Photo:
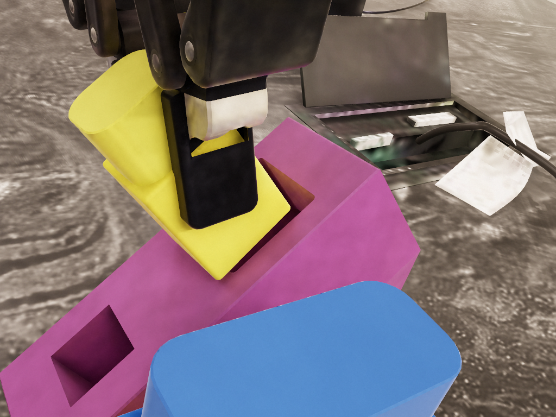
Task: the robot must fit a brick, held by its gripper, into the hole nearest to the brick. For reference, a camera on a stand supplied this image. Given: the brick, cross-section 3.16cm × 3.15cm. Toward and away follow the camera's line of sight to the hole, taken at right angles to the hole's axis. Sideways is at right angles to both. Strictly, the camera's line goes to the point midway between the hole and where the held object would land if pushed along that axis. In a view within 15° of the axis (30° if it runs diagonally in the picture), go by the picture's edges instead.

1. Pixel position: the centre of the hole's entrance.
(247, 210)

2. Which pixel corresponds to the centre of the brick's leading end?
(229, 224)

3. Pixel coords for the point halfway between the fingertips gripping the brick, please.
(190, 193)

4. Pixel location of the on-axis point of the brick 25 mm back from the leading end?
(187, 172)

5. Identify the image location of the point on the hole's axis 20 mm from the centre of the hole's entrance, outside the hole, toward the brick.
(216, 170)

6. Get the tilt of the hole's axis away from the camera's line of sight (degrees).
51

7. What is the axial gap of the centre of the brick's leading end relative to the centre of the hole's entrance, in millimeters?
1.8

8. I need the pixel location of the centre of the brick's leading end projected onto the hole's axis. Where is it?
(245, 207)

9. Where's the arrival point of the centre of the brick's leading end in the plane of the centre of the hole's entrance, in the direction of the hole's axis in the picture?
(232, 227)

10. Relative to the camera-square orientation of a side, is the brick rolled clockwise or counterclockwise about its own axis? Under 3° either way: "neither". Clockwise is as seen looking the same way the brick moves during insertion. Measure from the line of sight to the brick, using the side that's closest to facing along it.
Counterclockwise

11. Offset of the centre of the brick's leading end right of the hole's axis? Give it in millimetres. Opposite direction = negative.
-7.1

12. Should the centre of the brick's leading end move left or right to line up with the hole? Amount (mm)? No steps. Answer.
7.1 mm right

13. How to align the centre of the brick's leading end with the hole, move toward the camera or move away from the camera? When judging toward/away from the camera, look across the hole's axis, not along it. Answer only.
Away

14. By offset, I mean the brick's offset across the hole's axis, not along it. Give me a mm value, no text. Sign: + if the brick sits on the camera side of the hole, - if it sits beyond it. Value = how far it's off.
1.7

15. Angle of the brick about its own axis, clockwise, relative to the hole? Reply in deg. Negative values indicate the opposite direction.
-4

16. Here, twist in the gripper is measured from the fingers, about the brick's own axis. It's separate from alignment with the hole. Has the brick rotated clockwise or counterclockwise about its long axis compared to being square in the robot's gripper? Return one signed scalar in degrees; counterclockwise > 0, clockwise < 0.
0
